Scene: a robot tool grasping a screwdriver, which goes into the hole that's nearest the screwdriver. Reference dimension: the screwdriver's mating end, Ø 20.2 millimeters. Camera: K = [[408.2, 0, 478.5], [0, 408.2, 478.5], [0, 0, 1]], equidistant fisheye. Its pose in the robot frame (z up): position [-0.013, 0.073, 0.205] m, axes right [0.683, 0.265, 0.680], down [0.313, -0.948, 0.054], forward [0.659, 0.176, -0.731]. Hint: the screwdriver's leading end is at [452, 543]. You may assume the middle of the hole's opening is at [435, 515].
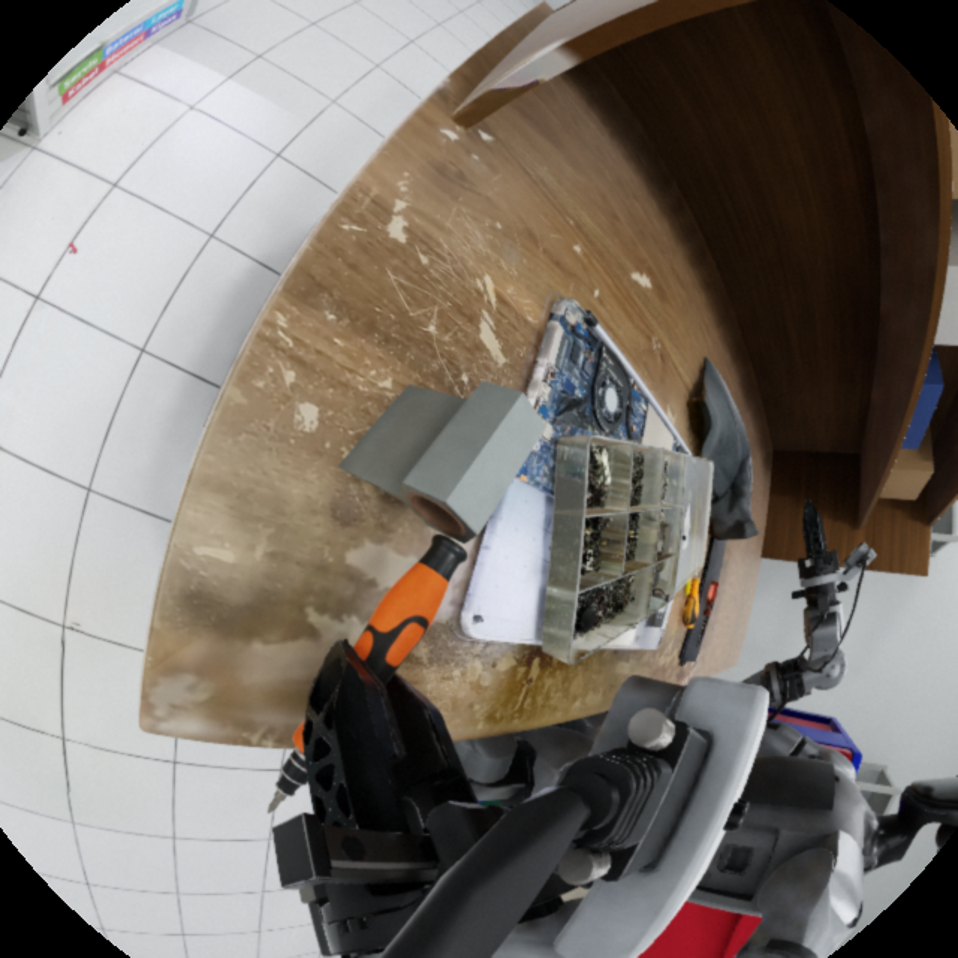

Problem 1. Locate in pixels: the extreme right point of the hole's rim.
[461, 532]

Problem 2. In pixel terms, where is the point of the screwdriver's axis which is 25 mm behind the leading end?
[417, 596]

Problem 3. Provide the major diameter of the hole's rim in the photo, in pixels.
62

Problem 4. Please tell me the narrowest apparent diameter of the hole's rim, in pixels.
18

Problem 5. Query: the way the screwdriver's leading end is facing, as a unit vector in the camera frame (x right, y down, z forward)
[0.52, -0.75, 0.40]

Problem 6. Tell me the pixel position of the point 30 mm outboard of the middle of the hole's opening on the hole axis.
[388, 582]

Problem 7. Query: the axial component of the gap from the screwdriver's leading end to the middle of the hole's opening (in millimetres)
2.3

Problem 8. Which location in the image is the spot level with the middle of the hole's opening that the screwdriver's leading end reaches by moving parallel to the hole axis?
[455, 538]

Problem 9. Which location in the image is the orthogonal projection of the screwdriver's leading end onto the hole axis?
[431, 520]

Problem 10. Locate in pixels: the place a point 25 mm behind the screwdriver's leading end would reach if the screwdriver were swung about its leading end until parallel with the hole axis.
[417, 596]

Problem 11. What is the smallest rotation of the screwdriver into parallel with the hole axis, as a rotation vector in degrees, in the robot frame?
[-1, 0, 0]

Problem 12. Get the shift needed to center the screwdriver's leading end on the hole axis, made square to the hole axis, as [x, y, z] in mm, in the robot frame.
[-14.0, 5.9, 1.5]

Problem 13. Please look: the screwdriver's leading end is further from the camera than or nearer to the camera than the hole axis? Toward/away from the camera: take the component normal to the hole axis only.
Further

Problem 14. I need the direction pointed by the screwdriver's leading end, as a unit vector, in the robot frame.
[0.38, 0.92, 0.02]
